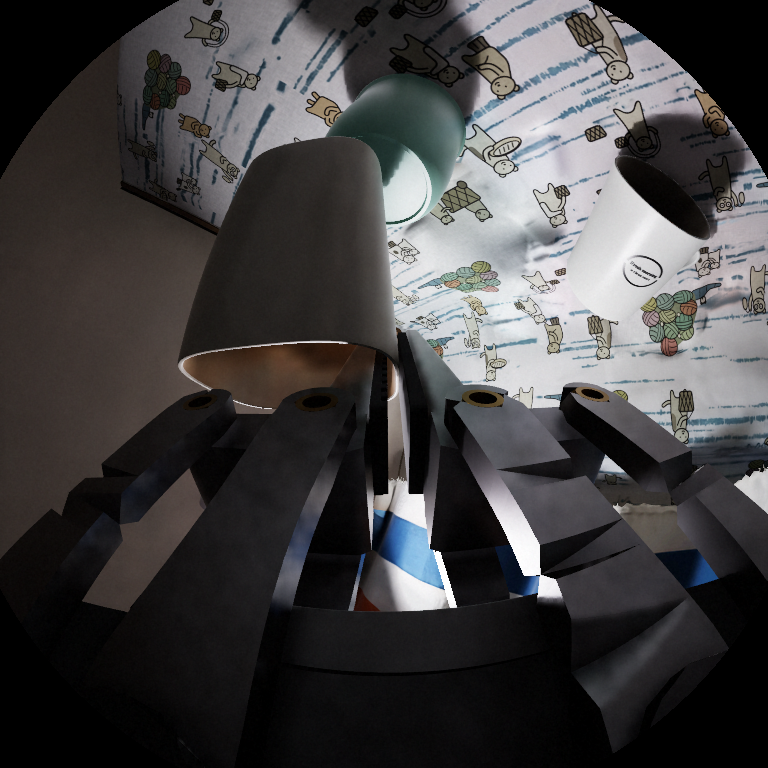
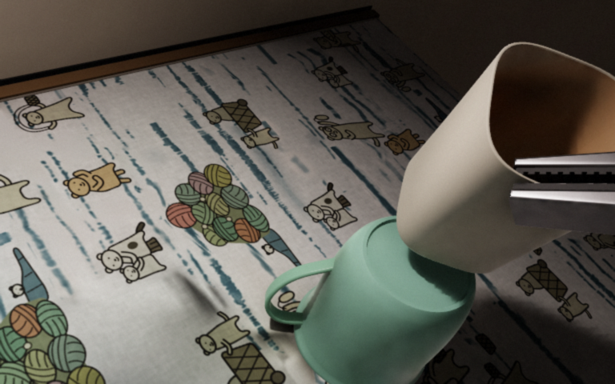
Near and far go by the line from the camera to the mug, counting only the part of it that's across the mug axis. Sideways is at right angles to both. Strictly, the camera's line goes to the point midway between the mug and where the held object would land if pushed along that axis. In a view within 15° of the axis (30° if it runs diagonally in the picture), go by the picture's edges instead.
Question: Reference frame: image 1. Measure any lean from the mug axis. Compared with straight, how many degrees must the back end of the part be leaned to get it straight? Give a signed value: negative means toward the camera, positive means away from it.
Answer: +9°
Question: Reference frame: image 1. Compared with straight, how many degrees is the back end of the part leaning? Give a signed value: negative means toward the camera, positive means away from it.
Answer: -9°
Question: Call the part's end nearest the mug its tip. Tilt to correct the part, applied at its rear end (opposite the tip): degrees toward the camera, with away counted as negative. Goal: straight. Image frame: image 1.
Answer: -9°
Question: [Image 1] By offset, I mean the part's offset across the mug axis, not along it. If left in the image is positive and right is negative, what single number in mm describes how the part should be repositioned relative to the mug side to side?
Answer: -24 mm
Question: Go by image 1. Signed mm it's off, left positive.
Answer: 24 mm
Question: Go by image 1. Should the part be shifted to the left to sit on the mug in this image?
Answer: No
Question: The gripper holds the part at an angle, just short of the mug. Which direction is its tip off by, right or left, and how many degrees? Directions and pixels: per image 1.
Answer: Left, 15 degrees
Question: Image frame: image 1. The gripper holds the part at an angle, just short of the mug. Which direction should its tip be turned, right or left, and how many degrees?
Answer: Right, 15 degrees
